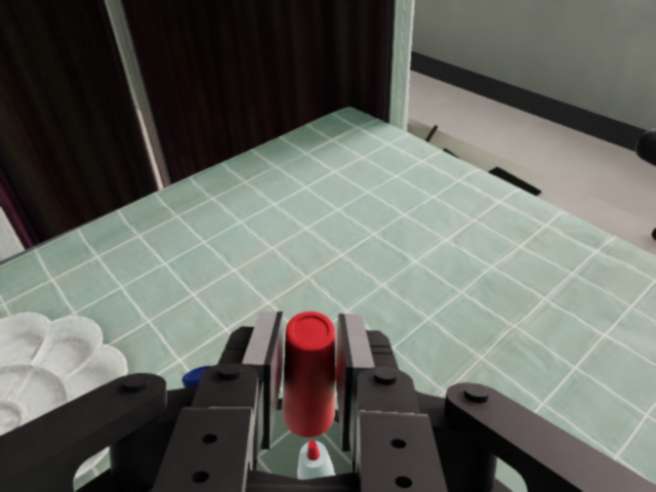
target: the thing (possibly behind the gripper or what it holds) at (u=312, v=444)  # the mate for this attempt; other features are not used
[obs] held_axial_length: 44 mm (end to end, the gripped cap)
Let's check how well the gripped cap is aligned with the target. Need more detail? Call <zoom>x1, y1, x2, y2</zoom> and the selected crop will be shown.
<zoom>260, 330, 380, 450</zoom>
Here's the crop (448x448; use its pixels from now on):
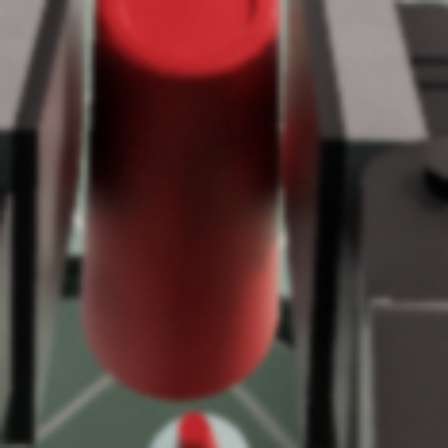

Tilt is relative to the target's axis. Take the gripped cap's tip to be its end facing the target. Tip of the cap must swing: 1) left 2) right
2

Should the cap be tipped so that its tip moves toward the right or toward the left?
Its tip should move toward the right.

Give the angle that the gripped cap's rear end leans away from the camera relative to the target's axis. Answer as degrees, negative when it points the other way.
-3

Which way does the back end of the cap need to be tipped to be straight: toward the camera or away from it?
The back end needs to be tipped away from the camera.

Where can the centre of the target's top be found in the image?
(194, 427)

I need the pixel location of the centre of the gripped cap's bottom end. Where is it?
(179, 308)

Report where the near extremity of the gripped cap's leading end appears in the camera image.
(191, 401)

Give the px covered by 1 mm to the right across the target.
10.7

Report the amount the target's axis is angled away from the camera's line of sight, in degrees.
28

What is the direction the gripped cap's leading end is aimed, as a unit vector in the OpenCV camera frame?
[-0.04, 0.72, 0.69]

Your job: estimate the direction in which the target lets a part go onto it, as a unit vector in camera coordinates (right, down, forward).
[0.04, 0.74, 0.67]

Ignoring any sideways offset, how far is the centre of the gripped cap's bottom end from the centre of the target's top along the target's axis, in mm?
21.1 mm

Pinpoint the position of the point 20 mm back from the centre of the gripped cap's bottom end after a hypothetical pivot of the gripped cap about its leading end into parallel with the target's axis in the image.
(163, 175)

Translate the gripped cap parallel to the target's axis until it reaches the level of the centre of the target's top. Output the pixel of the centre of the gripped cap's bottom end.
(194, 427)
